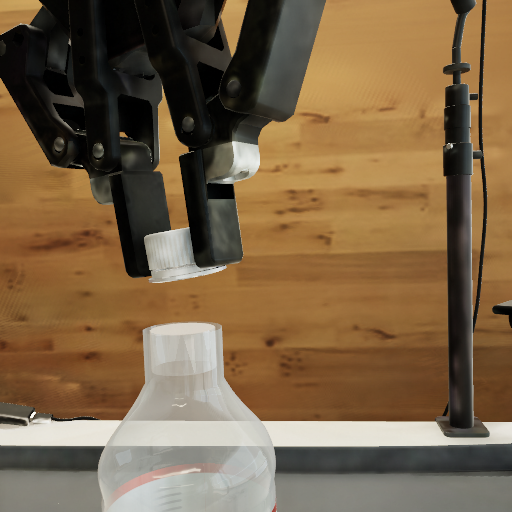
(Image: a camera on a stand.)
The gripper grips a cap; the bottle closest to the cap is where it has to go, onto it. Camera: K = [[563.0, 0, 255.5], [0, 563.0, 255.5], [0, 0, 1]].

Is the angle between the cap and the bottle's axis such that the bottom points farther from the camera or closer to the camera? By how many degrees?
1.2° closer
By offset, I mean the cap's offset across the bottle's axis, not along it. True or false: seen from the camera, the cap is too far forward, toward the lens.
False
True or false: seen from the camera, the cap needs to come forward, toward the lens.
True
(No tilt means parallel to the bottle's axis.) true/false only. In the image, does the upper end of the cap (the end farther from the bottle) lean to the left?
true
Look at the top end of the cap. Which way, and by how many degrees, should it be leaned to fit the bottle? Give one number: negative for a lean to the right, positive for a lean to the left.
-7.8°
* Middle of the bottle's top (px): (182, 328)
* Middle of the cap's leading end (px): (188, 276)
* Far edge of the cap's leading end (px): (187, 273)
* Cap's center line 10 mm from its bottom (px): (183, 247)
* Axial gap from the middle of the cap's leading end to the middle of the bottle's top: 17 mm
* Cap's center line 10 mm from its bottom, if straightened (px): (186, 247)
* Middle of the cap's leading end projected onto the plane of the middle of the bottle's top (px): (190, 325)
